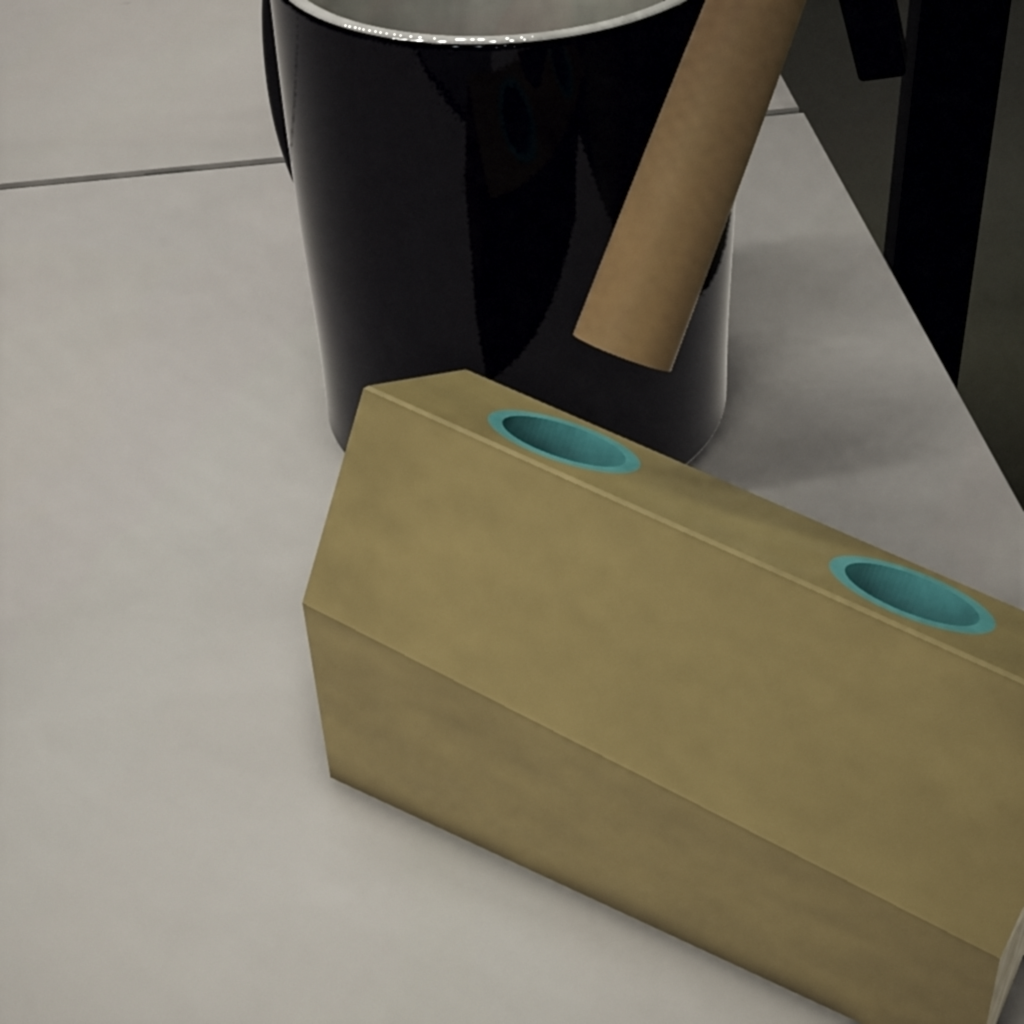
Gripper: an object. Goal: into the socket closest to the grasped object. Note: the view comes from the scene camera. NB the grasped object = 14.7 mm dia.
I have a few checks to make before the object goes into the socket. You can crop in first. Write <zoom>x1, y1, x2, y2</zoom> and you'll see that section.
<zoom>220, 0, 820, 600</zoom>
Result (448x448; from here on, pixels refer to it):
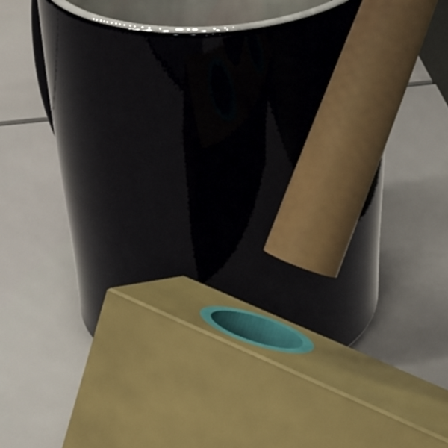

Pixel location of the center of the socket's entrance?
(257, 329)

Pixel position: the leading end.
(300, 263)

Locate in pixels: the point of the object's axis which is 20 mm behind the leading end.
(338, 162)

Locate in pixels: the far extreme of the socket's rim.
(261, 317)

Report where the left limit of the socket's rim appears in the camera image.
(211, 314)

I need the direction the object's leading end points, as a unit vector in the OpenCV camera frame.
[-0.34, 0.92, 0.20]

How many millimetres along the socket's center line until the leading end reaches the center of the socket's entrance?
16 mm

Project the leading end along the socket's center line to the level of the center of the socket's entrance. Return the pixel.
(275, 338)

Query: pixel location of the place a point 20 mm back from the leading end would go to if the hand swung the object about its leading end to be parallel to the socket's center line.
(333, 161)

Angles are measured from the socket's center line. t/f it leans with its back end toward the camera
false

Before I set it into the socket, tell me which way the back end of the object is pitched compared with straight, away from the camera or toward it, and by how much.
Away from the camera by 5.9°

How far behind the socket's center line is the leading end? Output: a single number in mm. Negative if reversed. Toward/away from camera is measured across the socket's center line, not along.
-3

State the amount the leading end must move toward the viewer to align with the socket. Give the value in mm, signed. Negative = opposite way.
-3

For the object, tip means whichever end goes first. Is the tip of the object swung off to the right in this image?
No.
